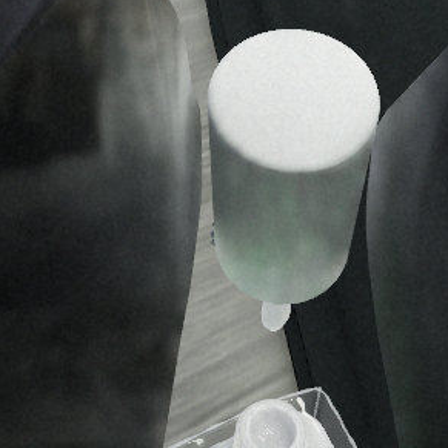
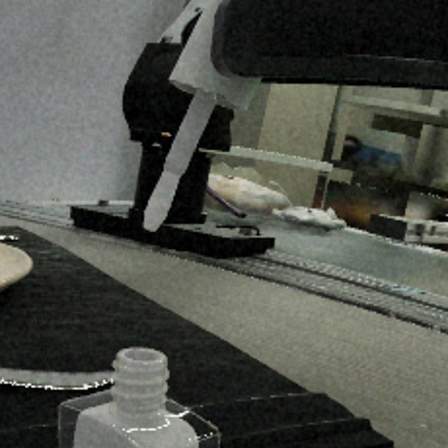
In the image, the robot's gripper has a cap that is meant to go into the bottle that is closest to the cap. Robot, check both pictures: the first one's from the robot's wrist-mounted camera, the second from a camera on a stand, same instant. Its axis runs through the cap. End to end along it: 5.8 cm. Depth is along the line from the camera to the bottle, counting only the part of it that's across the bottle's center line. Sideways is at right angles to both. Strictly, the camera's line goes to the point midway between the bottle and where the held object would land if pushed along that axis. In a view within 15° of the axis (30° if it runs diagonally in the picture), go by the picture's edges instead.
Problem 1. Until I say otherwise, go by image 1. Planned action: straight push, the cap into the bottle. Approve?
No. Swing the cap's top 14 deg further from the camera, pivoting on its leading end. Shift the cap 1.7 mm to the right and 1.7 mm nearer to the camera. Then push it straight in.
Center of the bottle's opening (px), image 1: (272, 429)
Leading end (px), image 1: (274, 323)
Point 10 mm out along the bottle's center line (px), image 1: (277, 394)
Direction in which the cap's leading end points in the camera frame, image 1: [0.00, 0.64, 0.77]
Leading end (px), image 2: (149, 229)
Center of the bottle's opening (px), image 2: (142, 354)
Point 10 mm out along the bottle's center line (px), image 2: (147, 306)
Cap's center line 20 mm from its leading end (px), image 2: (190, 130)
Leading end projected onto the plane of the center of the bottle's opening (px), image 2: (134, 357)
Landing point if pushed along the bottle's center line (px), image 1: (263, 416)

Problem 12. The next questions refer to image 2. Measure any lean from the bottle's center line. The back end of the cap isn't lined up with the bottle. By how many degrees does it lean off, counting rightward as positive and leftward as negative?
+14°

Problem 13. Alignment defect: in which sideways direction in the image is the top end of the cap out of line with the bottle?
Right
